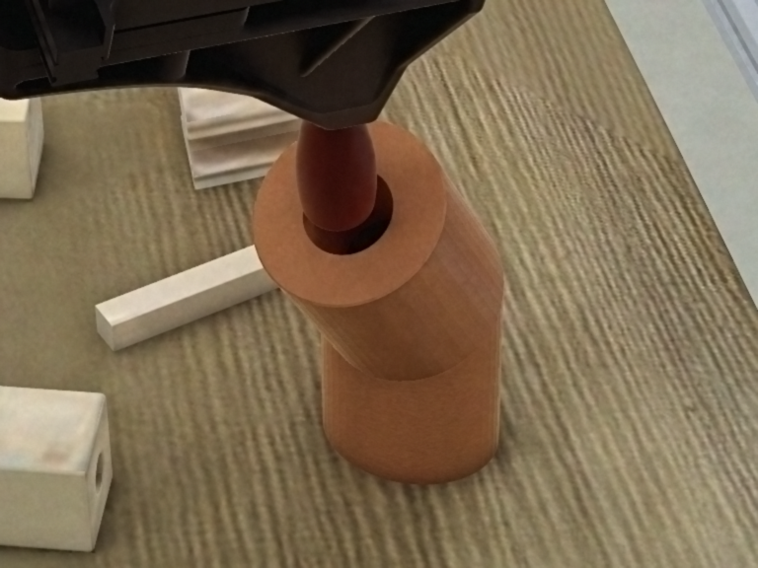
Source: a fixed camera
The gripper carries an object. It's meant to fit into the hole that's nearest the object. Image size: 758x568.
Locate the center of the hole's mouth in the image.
(347, 210)

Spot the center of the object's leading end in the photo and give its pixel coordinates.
(337, 199)

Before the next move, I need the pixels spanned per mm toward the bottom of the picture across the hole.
3.8

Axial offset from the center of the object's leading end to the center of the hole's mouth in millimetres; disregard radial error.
6.8 mm

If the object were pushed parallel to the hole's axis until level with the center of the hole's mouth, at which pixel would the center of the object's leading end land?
(346, 210)

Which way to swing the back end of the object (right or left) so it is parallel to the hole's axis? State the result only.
left

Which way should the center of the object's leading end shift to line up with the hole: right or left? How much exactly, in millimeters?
right, 0.4 mm

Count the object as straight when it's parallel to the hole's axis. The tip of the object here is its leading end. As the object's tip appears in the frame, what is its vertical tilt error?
Tip tilted down

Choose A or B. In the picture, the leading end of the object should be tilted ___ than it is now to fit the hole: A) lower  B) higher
B
